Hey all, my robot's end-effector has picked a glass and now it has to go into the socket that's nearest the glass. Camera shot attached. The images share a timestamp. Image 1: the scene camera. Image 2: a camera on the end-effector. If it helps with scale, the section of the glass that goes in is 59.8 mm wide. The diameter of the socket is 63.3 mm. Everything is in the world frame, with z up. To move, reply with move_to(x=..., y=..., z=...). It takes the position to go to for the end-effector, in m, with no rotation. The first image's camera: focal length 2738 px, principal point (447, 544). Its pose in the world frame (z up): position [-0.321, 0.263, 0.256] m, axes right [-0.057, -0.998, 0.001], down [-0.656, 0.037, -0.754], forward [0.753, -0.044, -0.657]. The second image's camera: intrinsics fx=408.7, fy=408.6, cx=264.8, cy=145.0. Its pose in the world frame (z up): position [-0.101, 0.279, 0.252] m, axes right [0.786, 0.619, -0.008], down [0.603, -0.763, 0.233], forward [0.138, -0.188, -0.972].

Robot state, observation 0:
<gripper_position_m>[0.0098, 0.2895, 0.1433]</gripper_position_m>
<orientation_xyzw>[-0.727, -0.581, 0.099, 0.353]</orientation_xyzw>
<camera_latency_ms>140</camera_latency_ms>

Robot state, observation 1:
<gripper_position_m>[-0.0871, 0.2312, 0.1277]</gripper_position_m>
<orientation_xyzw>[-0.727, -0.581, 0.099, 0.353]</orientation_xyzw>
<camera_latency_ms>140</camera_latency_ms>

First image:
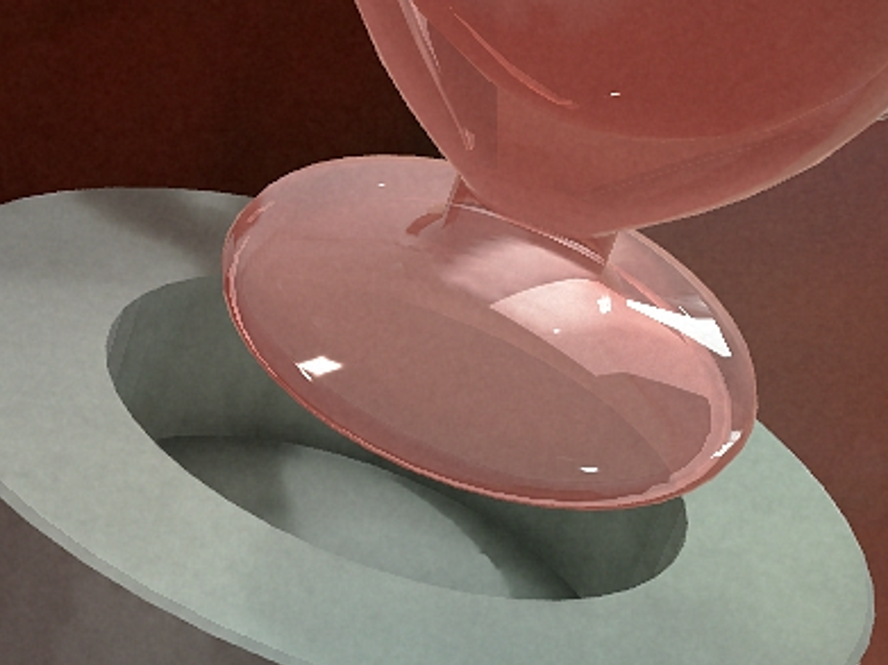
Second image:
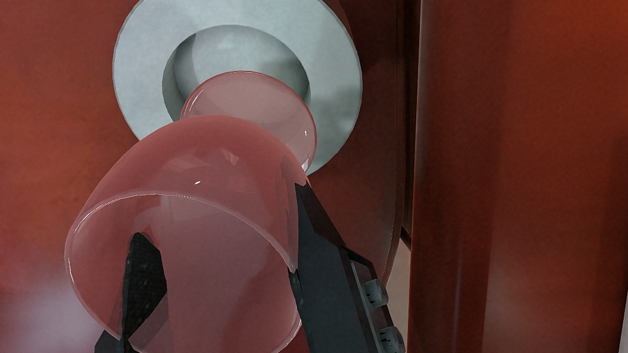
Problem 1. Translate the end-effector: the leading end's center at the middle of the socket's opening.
move_to(x=-0.1011, y=0.2410, z=0.1277)
